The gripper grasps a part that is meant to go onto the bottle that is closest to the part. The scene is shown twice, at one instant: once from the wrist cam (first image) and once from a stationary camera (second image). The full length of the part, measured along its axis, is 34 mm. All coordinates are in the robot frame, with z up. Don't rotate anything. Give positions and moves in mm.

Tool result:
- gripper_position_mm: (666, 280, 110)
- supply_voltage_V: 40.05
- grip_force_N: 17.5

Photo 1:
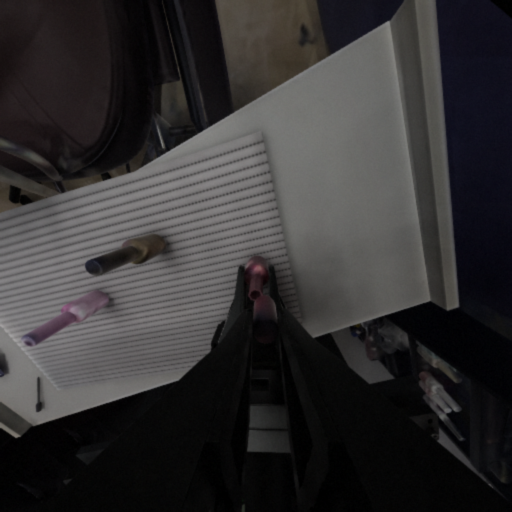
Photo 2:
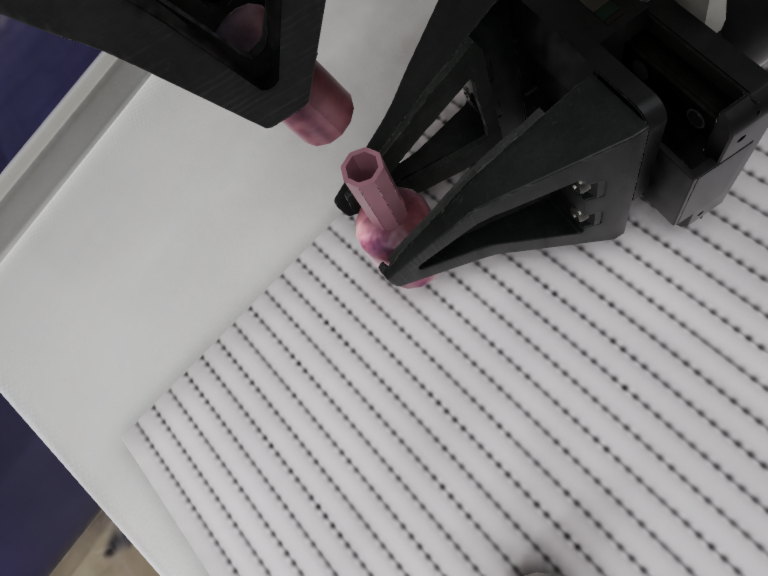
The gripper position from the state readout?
(666, 280, 110)
